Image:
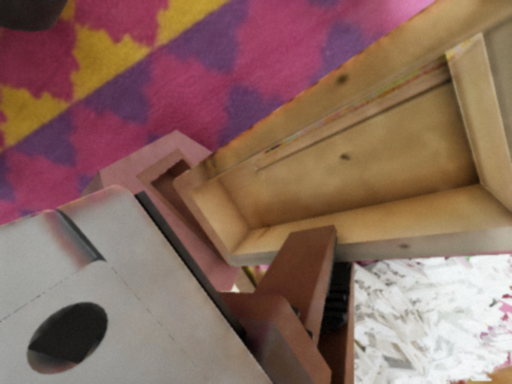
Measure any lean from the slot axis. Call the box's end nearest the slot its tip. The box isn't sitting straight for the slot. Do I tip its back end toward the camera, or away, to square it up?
Away
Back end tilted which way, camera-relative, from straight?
Toward the camera.
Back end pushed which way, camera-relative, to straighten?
Away from the camera.
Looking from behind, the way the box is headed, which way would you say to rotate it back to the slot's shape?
Counterclockwise.
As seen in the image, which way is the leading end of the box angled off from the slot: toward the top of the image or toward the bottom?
top
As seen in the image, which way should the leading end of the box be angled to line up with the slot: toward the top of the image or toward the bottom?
bottom
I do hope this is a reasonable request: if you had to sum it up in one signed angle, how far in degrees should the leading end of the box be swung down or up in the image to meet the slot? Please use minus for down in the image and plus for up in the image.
-2°
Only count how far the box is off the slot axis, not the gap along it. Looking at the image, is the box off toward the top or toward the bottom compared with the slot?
It's off toward the bottom of the image.
